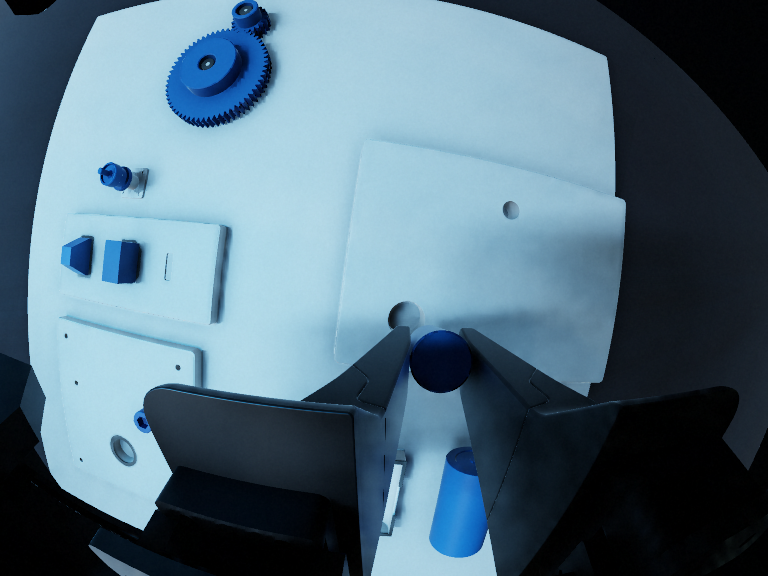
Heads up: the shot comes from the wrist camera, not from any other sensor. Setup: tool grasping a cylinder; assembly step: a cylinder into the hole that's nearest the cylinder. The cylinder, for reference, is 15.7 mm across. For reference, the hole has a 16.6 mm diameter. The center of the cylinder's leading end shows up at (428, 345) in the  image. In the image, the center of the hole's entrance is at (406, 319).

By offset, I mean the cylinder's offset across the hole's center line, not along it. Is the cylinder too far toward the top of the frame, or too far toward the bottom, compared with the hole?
Too far toward the bottom
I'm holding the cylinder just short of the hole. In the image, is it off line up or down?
down
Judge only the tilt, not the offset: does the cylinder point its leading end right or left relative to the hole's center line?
Right
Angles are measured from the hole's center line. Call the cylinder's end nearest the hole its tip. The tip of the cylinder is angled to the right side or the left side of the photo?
It is angled to the right side.
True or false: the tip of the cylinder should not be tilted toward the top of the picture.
False
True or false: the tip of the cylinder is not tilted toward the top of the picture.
True
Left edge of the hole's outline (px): (388, 320)
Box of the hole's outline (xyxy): [388, 301, 424, 337]
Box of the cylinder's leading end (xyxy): [408, 325, 448, 365]
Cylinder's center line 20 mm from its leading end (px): (432, 350)
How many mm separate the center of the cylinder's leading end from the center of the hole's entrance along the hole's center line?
Unclear from nearly end-on: roughly 20 to 37 mm. A side view would settle it.
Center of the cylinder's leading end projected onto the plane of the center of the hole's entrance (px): (417, 332)
